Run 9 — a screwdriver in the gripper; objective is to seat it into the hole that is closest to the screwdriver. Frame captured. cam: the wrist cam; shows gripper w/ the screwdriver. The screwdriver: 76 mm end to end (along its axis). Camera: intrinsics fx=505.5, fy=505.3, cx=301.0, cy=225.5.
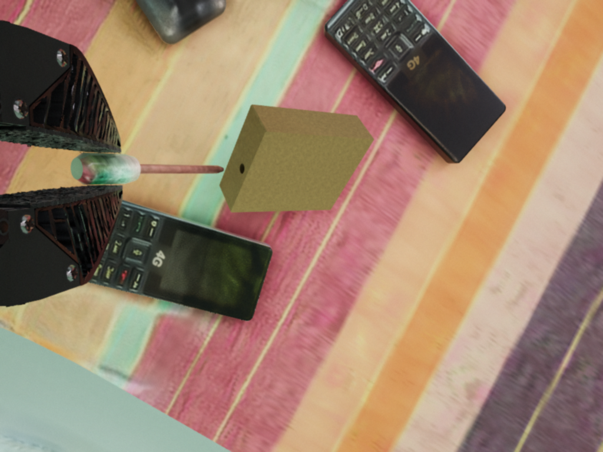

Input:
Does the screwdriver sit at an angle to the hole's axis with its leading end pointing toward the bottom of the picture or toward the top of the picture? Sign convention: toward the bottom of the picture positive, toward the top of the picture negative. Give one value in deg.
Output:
-0.8

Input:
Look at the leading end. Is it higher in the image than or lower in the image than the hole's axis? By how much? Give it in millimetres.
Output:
Lower, 1 mm

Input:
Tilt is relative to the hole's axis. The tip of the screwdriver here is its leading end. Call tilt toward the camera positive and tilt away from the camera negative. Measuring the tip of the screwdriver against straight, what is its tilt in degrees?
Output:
-21.5°

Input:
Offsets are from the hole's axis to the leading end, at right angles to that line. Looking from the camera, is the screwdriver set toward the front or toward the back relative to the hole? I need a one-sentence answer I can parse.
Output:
It is set toward the back.

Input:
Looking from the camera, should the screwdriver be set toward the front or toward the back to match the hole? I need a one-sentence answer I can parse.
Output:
It should be set toward the front.

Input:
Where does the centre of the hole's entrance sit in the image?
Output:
[242, 168]

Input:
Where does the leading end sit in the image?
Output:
[222, 169]

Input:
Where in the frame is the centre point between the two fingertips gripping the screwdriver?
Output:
[110, 169]

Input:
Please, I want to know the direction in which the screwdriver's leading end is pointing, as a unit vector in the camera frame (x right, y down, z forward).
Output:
[0.58, -0.09, 0.81]

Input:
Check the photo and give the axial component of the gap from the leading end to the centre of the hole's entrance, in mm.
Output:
7 mm

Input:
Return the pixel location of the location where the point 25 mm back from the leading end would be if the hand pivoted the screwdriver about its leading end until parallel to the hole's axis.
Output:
[172, 168]

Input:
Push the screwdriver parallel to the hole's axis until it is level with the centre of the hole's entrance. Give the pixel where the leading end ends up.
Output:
[234, 169]

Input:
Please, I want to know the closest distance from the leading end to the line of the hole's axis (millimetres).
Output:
8 mm
